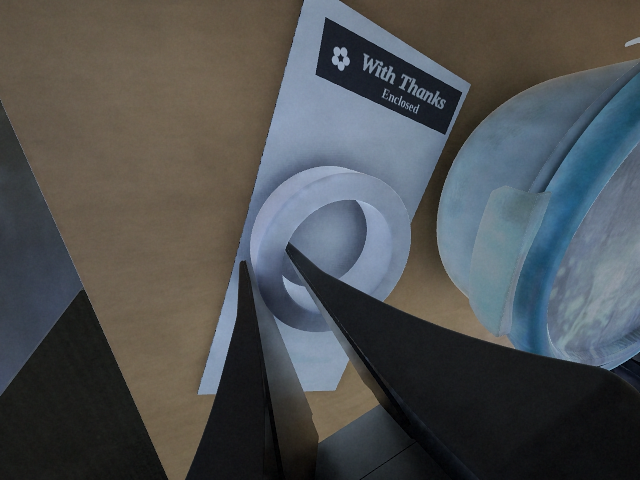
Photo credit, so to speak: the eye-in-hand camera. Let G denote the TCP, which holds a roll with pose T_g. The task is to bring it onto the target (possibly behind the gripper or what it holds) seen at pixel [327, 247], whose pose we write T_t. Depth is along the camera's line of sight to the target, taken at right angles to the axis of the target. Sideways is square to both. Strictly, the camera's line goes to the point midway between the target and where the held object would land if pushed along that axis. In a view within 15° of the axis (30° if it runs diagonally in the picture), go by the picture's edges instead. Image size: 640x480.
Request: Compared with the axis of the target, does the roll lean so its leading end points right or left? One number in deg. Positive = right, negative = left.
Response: -1

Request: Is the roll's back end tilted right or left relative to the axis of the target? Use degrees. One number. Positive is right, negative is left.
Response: 1

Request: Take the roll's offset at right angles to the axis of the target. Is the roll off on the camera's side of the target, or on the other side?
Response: the camera's side

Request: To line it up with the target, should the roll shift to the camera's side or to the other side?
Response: the other side

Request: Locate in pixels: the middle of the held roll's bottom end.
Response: x=321, y=240

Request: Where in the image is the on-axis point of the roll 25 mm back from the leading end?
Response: x=341, y=261

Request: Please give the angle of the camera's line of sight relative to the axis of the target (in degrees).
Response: 32 degrees

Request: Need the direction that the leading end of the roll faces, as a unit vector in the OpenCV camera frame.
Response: [-0.34, -0.36, 0.87]

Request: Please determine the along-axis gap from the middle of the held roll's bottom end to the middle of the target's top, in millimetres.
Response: 8.7 mm

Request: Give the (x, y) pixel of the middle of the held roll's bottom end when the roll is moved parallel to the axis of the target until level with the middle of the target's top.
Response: x=316, y=234
